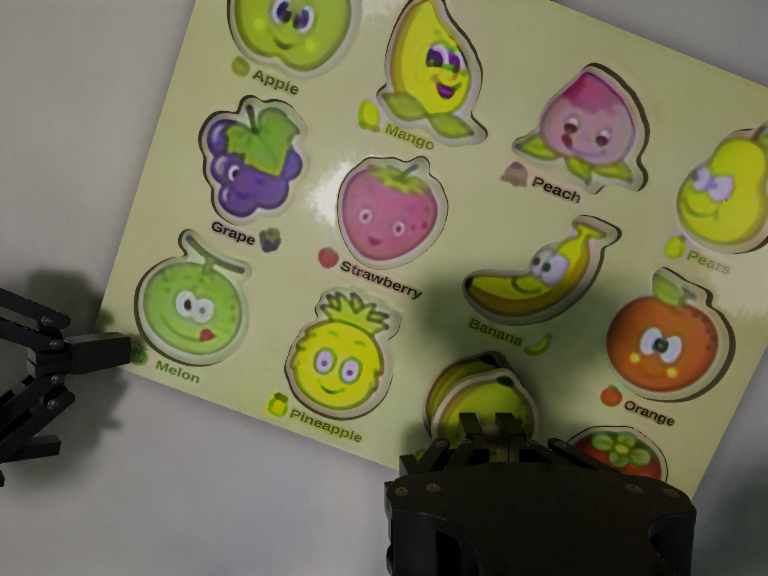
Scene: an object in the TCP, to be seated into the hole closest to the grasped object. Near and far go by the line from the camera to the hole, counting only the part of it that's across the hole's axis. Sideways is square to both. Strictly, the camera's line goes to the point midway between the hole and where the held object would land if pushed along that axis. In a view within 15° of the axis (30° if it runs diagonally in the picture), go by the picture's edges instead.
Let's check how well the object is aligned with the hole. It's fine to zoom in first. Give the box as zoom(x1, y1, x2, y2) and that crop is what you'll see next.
zoom(360, 300, 620, 560)
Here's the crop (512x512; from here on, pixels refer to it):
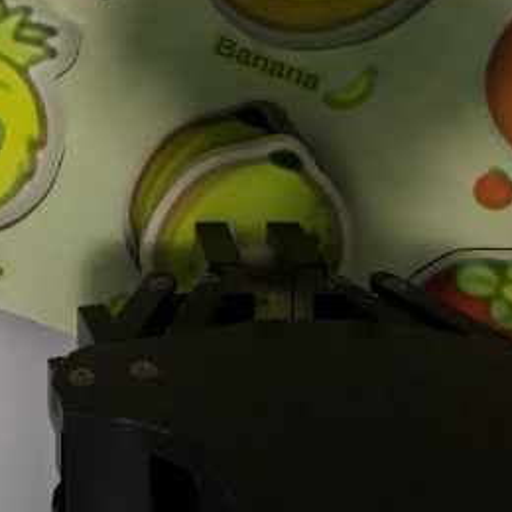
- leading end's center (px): [243, 244]
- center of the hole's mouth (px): [228, 215]
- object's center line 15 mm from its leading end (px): [257, 279]
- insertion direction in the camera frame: [0.01, -0.10, 0.99]
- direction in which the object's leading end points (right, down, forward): [0.02, -0.19, 0.98]
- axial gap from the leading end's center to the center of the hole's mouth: 4 mm
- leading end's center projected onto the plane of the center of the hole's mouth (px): [239, 236]
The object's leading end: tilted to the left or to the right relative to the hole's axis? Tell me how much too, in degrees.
right, 3°
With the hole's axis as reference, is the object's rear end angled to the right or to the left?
left
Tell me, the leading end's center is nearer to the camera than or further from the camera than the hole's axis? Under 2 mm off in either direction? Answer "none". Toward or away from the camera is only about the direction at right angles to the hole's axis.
further
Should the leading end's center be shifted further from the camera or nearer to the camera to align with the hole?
nearer
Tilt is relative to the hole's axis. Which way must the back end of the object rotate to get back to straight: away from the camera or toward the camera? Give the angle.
Toward the camera, 4°
